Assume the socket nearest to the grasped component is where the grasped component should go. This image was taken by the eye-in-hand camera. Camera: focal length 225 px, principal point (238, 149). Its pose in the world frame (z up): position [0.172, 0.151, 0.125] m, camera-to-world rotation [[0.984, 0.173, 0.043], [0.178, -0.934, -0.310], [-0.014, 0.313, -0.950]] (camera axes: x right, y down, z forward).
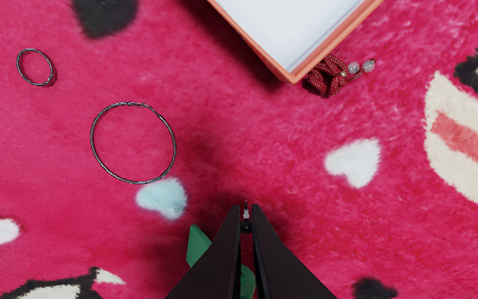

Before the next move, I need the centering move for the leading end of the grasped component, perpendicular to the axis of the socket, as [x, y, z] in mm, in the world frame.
[0.4, 0.0, 0.3]
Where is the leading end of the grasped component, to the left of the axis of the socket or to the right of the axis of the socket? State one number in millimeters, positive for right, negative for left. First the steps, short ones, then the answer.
Leading end at (246, 232), socket at (236, 278)
Gap along the axis ≈ 28.1 mm
Pushed straight in, it lands at (235, 277)
Its miss has a component of 1.0 px left
Scale that way ≈ 1.97 px/mm
Offset = 1.0 / 1.97 = 0.5 mm
Answer: -0.5
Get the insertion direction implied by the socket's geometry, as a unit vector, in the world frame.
[0.00, -1.00, 0.00]
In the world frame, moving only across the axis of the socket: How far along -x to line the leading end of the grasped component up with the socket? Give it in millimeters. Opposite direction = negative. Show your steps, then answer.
Move right ≈ 0.5 mm, along [0.99, 0.00, 0.17]
Move to the far side ≈ -0.2 mm, along [0.17, 0.00, -0.99]
x: 0.5 × 0.99 + -0.2 × 0.17 = 0.5 mm
Answer: -0.5
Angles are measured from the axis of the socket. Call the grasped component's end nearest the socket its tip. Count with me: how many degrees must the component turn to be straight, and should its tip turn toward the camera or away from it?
5 degrees, toward the camera.
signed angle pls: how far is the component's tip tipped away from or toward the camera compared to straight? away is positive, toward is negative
+5°
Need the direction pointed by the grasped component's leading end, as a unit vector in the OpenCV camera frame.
[0.01, 0.93, 0.36]
